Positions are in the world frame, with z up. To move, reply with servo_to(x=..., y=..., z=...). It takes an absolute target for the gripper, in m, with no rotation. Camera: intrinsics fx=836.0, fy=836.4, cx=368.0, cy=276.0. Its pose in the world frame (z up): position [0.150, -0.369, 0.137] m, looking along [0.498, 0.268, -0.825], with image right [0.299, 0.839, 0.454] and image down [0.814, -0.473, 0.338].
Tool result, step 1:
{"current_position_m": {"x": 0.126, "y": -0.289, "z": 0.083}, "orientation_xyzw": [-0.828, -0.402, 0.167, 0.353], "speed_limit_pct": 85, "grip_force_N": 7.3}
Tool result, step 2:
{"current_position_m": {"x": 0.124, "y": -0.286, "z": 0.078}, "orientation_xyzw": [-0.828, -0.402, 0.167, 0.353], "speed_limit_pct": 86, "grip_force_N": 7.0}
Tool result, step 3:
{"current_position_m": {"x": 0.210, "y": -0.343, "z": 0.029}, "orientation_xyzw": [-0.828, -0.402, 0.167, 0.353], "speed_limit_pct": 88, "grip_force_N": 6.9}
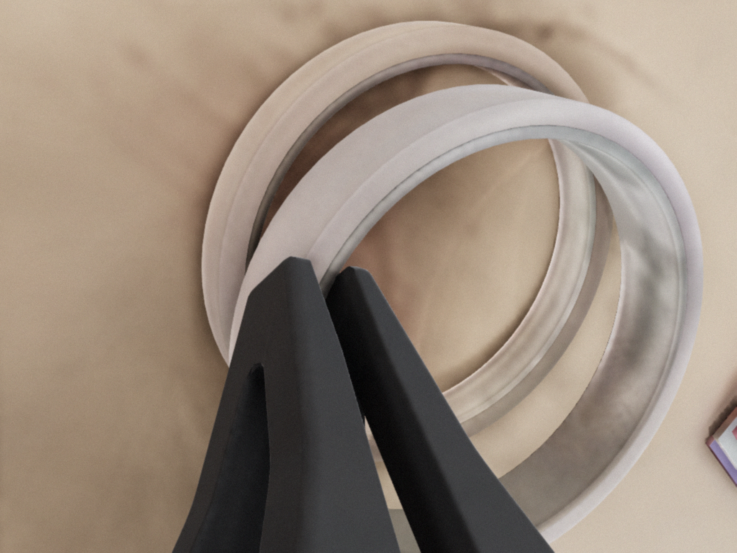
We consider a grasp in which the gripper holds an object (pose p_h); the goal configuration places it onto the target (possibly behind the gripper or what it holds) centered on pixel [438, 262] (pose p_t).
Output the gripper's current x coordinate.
0.210

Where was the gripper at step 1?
{"x": 0.126, "y": -0.289, "z": 0.083}

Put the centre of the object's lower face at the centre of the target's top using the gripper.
servo_to(x=0.197, y=-0.341, z=0.025)

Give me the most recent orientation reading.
[-0.828, -0.402, 0.167, 0.353]
